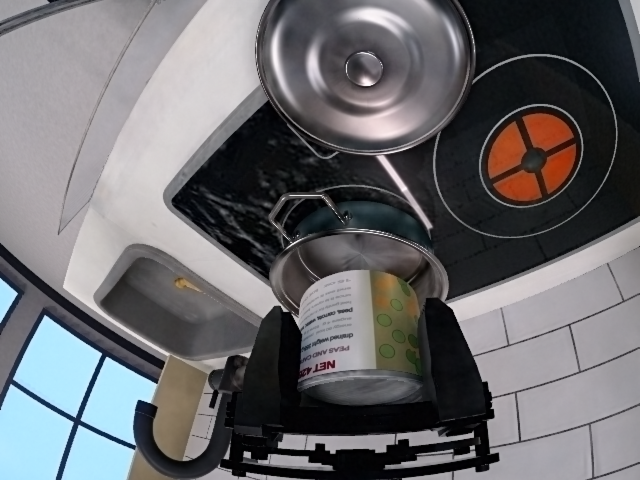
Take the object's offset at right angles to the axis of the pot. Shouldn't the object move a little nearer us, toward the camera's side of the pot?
Yes
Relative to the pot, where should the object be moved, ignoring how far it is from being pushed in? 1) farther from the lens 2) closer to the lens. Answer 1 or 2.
2
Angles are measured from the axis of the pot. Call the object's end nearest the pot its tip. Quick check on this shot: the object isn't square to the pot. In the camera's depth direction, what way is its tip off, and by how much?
Away from the camera, 5°
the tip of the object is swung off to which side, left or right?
left
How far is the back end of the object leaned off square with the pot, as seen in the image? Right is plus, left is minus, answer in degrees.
5°
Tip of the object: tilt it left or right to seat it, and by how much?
Right by 5°
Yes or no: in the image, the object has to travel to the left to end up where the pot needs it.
Yes
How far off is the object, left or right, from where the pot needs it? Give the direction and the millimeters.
1.4 mm right
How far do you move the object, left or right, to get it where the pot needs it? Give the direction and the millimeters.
1.4 mm left
